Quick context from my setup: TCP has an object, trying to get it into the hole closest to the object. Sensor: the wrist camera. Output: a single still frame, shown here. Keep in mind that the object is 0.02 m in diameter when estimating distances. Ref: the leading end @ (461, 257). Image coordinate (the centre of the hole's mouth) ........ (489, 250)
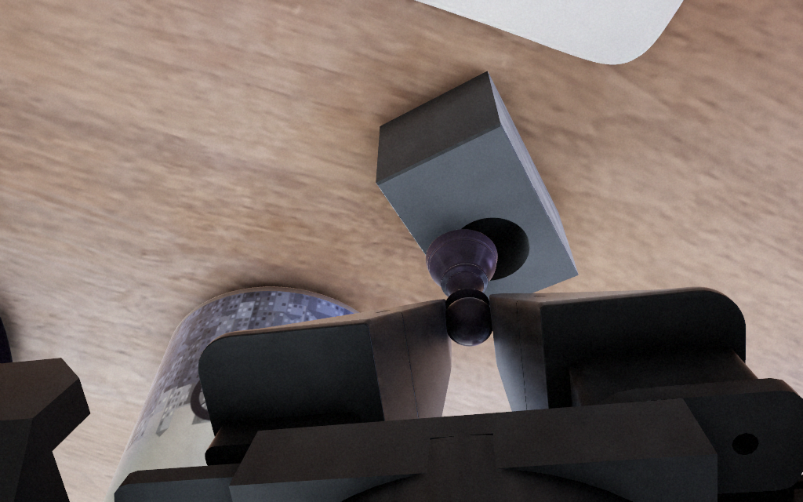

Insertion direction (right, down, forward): [0.01, -0.61, 0.79]
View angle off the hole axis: 38.4°
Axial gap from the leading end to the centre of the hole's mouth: 7 mm
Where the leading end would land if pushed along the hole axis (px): (459, 242)

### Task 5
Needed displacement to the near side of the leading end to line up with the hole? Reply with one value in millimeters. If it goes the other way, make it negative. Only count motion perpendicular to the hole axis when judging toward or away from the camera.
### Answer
-4

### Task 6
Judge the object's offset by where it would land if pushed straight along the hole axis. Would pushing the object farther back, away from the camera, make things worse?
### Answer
No
